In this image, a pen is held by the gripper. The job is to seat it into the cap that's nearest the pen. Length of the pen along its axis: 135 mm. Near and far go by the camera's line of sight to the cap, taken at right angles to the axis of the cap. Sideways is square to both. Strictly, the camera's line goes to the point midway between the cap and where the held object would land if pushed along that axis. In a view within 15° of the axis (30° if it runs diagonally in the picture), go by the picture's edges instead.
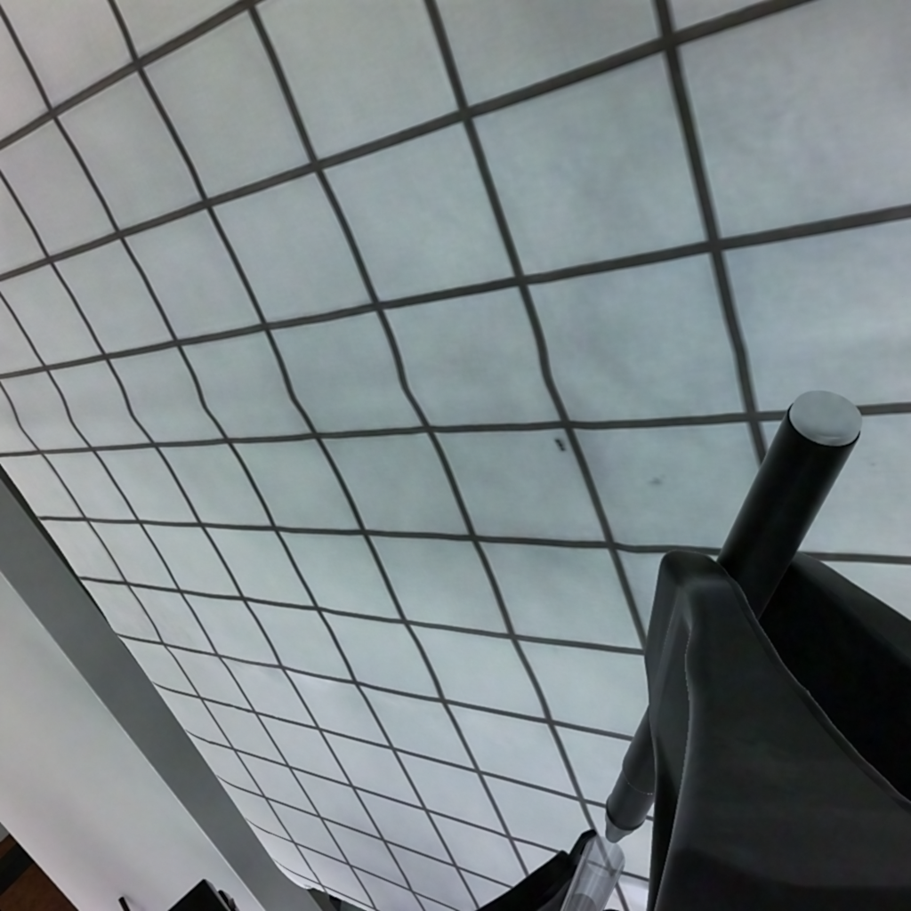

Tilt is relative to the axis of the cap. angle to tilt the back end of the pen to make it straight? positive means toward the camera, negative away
-6°
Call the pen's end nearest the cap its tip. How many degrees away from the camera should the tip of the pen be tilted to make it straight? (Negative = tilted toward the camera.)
-6°
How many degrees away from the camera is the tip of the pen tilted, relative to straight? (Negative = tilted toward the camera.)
6°
